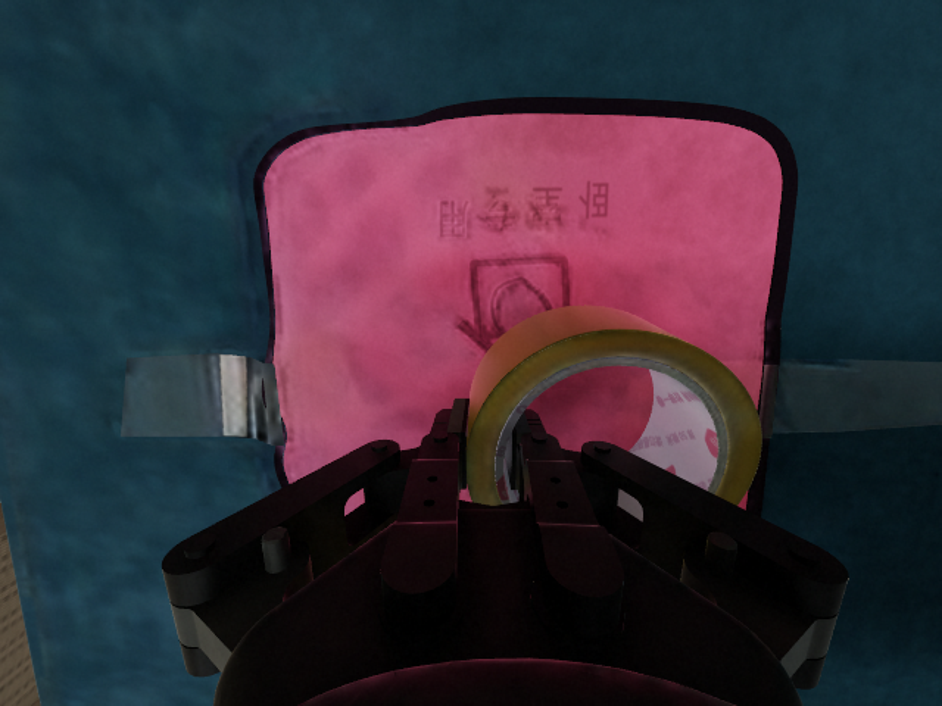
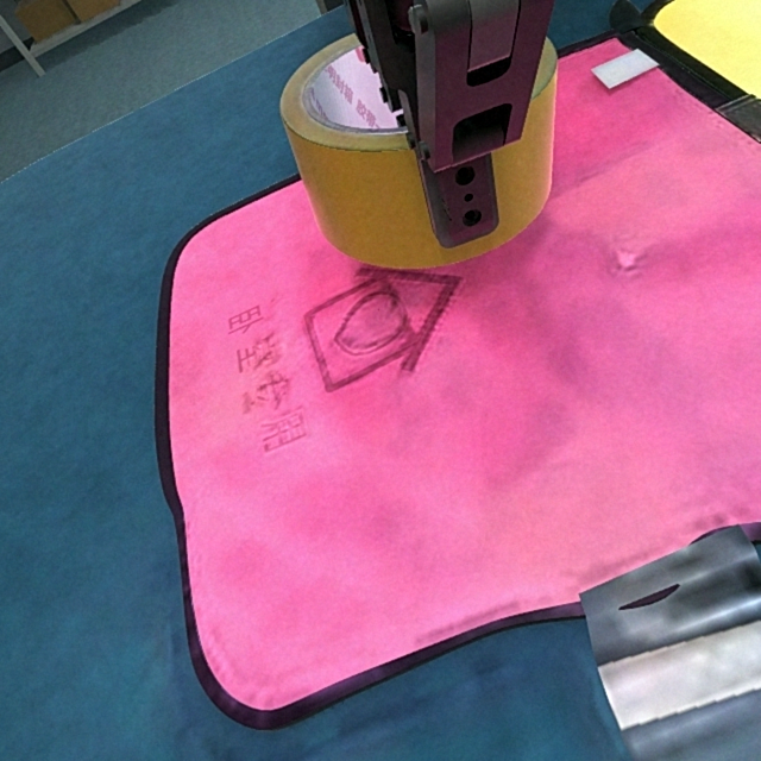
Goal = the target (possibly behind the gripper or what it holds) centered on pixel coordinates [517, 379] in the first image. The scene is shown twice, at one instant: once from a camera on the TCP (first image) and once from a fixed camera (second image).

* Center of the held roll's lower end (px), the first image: (575, 404)
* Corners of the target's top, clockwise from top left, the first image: (253, 114), (793, 108), (739, 603), (292, 601)
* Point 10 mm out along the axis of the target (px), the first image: (519, 383)
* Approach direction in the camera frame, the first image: [0.01, -0.14, 0.99]
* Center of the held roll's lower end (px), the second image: (425, 189)
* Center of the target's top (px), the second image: (455, 287)
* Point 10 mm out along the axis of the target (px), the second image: (449, 271)
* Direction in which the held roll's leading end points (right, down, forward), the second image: [0.18, 0.63, 0.76]
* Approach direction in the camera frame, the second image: [0.33, 0.58, 0.74]
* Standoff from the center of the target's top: 37 mm
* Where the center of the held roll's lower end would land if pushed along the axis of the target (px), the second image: (447, 252)
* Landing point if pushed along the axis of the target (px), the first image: (558, 387)

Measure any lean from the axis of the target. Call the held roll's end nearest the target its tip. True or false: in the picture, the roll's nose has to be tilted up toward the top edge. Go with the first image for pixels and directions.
False

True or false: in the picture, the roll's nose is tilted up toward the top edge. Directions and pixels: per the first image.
True

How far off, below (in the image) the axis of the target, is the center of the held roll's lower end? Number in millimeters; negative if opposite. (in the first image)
4

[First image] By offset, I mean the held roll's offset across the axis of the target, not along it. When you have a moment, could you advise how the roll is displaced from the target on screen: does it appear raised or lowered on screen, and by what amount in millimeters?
Lowered, 4 mm
